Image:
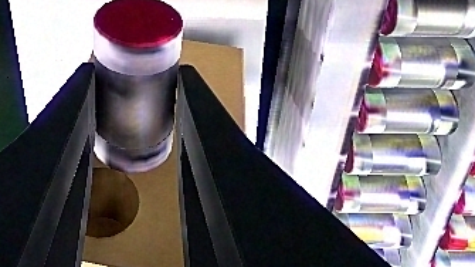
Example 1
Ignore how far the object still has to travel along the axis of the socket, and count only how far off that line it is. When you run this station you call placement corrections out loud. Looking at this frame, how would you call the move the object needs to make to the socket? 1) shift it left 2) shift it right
1
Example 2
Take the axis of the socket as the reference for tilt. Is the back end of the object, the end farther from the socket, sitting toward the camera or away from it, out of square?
Away from it
